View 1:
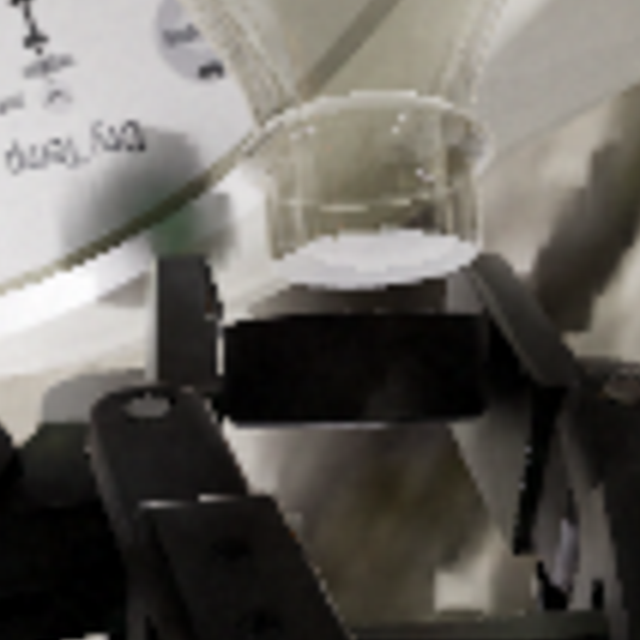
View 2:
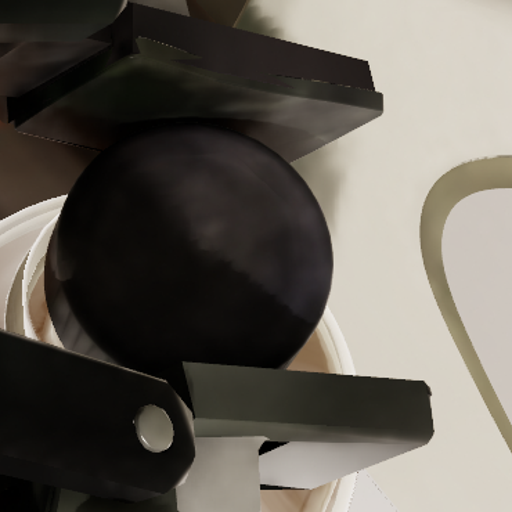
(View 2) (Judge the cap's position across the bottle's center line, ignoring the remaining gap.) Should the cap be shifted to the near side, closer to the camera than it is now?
No
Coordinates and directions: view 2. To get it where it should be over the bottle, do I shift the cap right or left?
left
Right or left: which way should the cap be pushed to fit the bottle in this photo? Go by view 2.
It should be pushed to the left.
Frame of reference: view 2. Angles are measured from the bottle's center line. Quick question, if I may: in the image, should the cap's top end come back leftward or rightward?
It should come back 7° leftward.
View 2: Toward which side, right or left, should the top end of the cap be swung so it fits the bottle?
left
